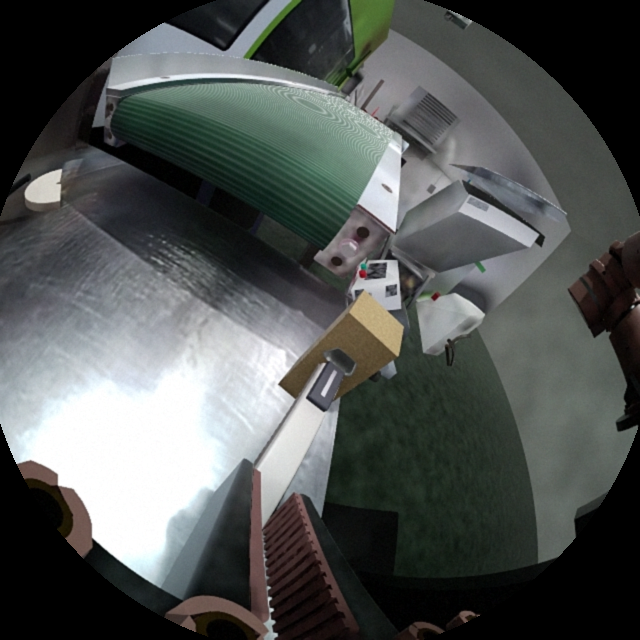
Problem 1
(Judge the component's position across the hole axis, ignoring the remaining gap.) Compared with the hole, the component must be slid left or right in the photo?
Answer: Right

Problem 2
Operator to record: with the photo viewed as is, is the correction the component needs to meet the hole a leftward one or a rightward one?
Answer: Rightward

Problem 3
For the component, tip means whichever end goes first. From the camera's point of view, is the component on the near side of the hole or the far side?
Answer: The far side.
